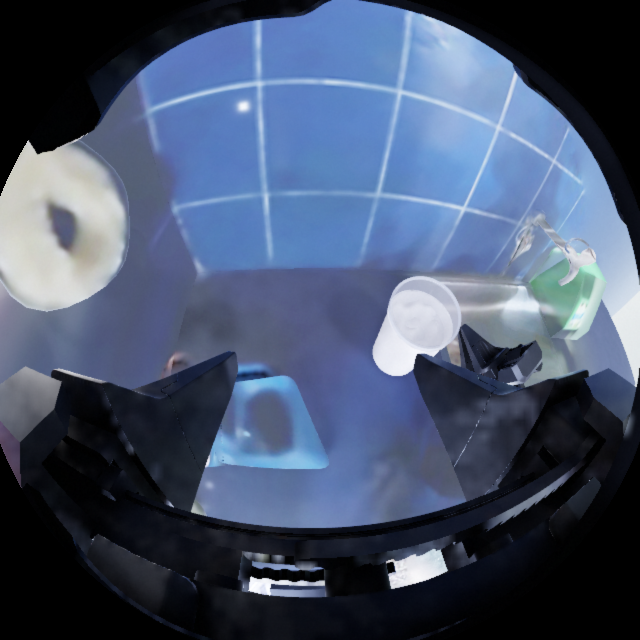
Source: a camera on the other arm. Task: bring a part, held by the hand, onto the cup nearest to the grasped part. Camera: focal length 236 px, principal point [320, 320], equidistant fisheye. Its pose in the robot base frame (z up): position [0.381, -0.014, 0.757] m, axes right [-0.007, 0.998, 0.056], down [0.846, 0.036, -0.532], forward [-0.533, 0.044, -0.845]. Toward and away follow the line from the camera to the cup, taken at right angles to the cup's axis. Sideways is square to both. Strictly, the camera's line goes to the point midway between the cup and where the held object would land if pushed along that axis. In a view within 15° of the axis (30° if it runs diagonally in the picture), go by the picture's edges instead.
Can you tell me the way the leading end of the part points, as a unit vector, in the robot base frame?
[-0.20, 0.12, -0.97]
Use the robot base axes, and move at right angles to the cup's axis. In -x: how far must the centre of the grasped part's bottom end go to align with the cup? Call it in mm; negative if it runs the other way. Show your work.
Move right ≈ 0.8 mm, along [0.68, 0.73, 0.00]
Move away from the camera ≈ -0.5 mm, along [-0.73, 0.68, 0.00]
x: 0.8 × 0.68 + -0.5 × -0.73 = 0.9 mm
Answer: -0.9
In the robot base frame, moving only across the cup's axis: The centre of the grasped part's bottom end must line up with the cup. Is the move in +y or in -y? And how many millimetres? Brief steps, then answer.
Move right ≈ 0.8 mm, along [0.68, 0.73, 0.00]
Move away from the camera ≈ -0.5 mm, along [-0.73, 0.68, 0.00]
y: 0.8 × 0.73 + -0.5 × 0.68 = 0.2 mm
Answer: 0.2 mm +y
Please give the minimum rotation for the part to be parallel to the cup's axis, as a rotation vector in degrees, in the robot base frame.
[-7, -12, 0]
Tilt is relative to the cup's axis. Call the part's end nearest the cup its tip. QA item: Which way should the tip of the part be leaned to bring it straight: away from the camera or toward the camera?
The tip should be leaned 13° toward the camera.
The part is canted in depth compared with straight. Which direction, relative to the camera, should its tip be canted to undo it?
Toward the camera
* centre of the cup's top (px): [421, 318]
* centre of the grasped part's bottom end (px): [425, 312]
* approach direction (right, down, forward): [-0.06, 0.53, 0.84]
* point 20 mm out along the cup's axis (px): [427, 311]
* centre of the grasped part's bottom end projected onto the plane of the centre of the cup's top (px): [421, 317]
